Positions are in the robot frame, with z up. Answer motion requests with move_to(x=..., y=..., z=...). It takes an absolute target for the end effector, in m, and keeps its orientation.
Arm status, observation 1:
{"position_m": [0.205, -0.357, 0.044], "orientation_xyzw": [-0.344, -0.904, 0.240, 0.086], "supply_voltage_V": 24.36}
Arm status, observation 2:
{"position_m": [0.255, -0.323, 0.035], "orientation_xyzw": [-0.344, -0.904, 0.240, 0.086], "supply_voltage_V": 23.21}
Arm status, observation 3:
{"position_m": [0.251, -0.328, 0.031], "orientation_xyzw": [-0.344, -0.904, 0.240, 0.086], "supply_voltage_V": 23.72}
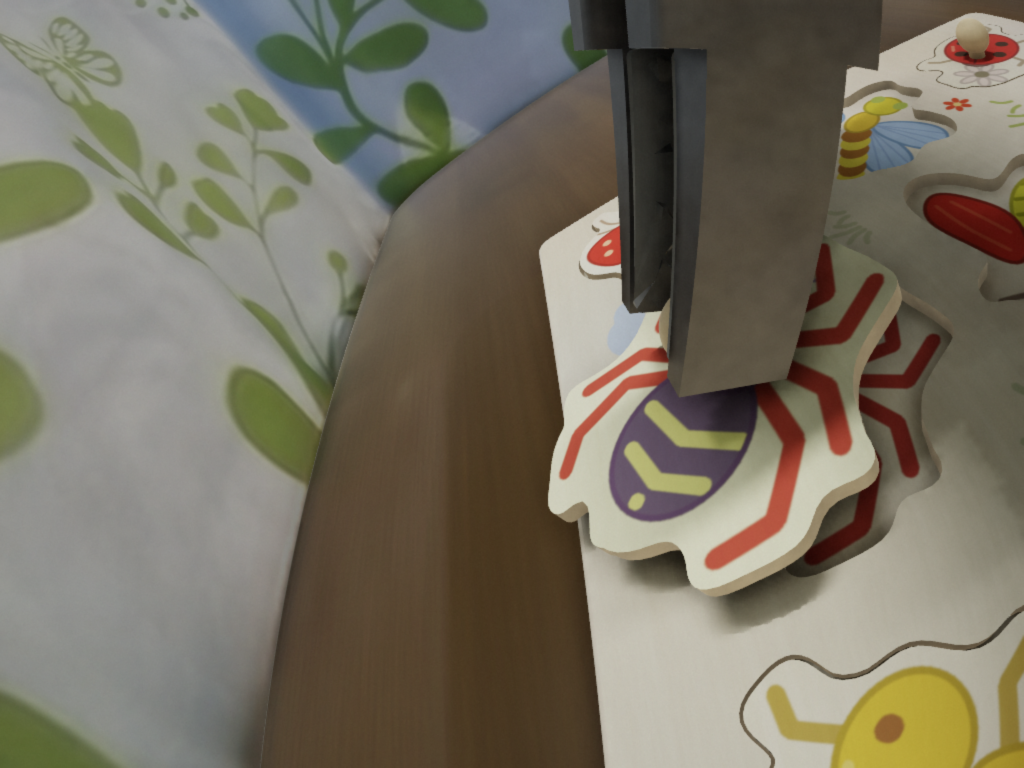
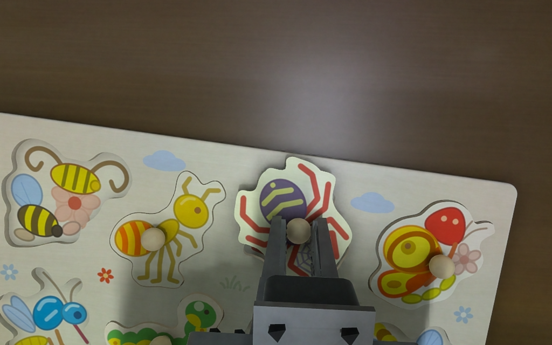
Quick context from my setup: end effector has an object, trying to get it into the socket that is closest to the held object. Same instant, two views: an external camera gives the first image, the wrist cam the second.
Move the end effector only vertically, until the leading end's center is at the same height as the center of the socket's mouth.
move_to(x=0.251, y=-0.328, z=0.019)

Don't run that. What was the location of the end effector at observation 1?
[0.205, -0.357, 0.044]
